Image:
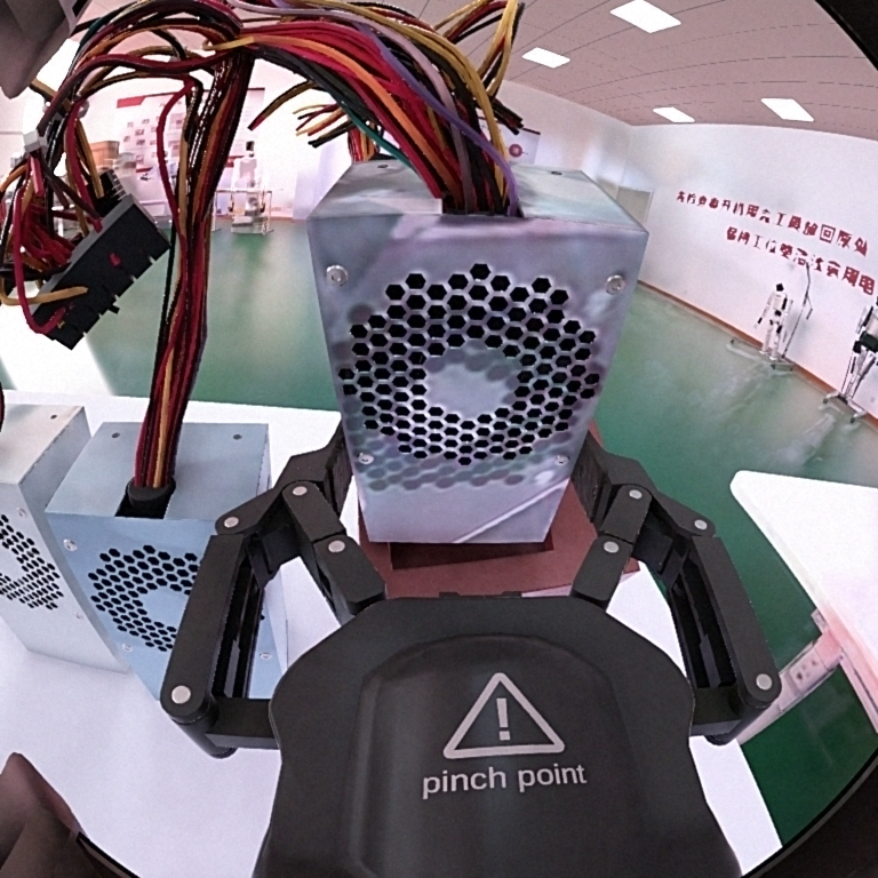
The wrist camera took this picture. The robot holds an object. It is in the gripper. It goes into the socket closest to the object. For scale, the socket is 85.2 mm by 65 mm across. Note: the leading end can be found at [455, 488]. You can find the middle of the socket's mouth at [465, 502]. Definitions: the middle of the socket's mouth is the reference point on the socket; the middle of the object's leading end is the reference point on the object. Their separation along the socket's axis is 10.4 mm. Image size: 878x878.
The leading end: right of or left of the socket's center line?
left

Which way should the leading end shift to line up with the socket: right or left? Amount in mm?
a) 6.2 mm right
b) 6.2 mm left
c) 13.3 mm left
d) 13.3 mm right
a

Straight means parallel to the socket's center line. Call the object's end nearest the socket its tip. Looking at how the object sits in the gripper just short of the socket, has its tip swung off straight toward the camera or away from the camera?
Its tip has swung 10° toward the camera.

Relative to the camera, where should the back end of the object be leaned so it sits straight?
Toward the camera

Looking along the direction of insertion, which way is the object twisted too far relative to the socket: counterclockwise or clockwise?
clockwise

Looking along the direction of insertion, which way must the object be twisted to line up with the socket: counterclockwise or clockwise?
counterclockwise

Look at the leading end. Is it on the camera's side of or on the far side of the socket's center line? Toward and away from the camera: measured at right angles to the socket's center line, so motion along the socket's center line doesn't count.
far side

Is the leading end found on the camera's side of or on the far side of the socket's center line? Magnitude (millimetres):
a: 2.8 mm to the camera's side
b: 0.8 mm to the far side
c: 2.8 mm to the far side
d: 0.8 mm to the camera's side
c

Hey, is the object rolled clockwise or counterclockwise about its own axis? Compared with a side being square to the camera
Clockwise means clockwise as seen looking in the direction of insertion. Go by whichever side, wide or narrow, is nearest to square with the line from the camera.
counterclockwise
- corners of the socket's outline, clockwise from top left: [382, 457], [529, 443], [555, 550], [390, 570]
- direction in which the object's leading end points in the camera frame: [-0.01, 0.67, 0.75]
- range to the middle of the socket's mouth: 23.3 cm
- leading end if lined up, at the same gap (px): [467, 494]
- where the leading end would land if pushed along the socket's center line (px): [454, 496]
